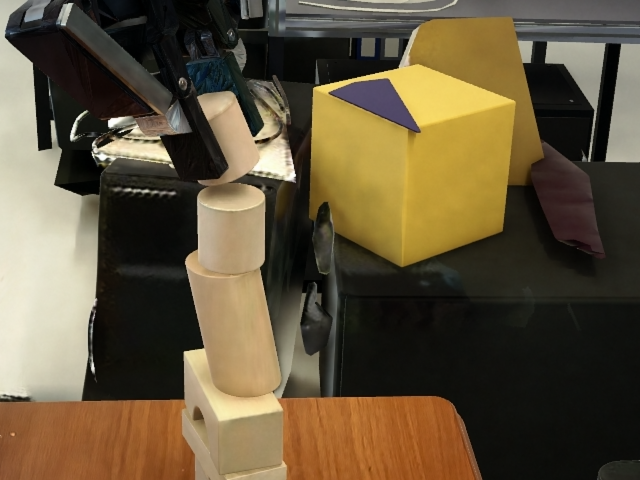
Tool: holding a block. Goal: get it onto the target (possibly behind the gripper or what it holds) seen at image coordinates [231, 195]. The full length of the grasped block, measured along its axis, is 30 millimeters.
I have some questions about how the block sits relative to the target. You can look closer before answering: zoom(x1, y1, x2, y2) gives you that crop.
zoom(160, 90, 330, 260)
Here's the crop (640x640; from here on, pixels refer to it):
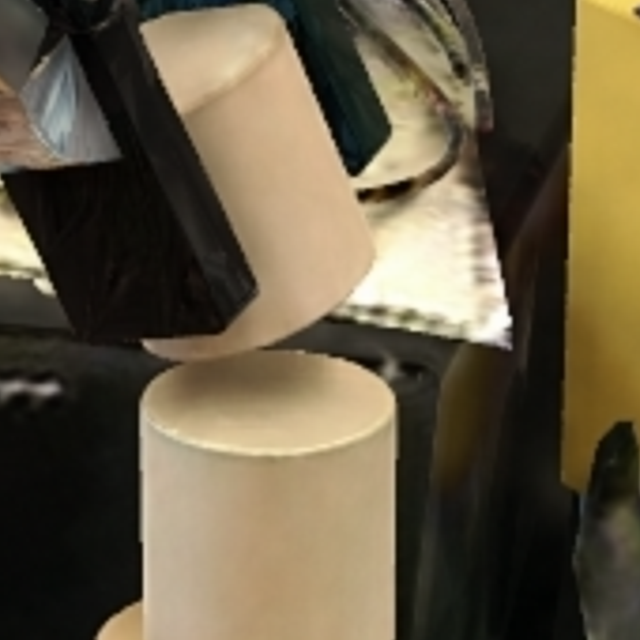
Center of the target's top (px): [270, 397]
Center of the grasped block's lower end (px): [258, 293]
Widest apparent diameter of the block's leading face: 255 px
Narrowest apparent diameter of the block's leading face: 104 px
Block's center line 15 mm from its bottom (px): [209, 180]
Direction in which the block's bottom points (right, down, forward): [0.33, 0.81, 0.48]
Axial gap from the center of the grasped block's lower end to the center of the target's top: 8.0 mm
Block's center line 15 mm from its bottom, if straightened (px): [259, 168]
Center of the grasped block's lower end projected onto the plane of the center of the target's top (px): [258, 358]
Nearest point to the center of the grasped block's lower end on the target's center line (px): [270, 331]
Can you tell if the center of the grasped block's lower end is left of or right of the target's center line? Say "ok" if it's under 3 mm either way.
ok
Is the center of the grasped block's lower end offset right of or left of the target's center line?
Left
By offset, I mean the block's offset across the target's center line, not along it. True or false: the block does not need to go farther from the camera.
True
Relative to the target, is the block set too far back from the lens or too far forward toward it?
Too far back from the lens, 11.1 mm.
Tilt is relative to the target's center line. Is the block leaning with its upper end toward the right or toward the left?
Its upper end is leaning toward the left.
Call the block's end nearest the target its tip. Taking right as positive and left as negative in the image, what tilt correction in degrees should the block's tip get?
-21°
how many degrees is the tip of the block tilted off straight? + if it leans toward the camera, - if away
-4°
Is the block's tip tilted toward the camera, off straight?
No.
